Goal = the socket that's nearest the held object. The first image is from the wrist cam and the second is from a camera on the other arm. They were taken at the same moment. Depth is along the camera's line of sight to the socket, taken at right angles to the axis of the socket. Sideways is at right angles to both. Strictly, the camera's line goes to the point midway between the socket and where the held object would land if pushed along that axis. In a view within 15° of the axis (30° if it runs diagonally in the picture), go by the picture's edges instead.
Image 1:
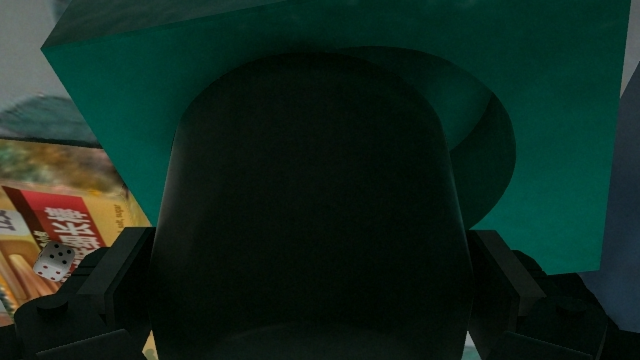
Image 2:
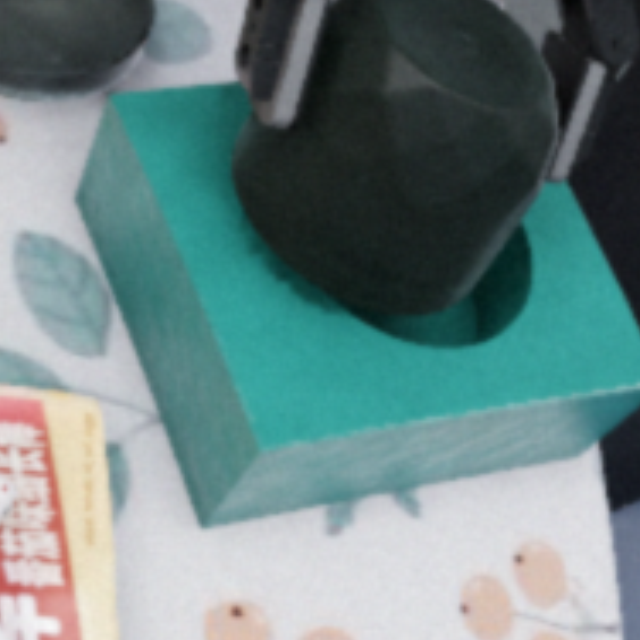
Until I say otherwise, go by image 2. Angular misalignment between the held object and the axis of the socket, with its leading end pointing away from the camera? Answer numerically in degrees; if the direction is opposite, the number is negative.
-6
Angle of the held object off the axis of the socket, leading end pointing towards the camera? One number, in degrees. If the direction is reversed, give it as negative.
6
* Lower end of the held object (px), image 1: (310, 175)
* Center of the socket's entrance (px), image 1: (368, 168)
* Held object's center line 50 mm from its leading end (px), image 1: (311, 322)
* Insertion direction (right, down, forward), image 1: [0.04, -0.70, 0.71]
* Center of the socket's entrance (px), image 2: (407, 223)
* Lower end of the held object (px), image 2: (360, 203)
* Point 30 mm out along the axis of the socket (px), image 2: (449, 163)
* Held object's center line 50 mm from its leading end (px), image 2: (435, 85)
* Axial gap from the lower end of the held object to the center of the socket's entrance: 4.9 mm
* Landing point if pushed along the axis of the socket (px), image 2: (354, 213)
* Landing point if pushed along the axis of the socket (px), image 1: (311, 163)
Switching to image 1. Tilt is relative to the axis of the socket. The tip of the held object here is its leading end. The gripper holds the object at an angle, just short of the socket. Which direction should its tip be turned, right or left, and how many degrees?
Right, 3 degrees
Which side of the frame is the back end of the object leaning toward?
Right
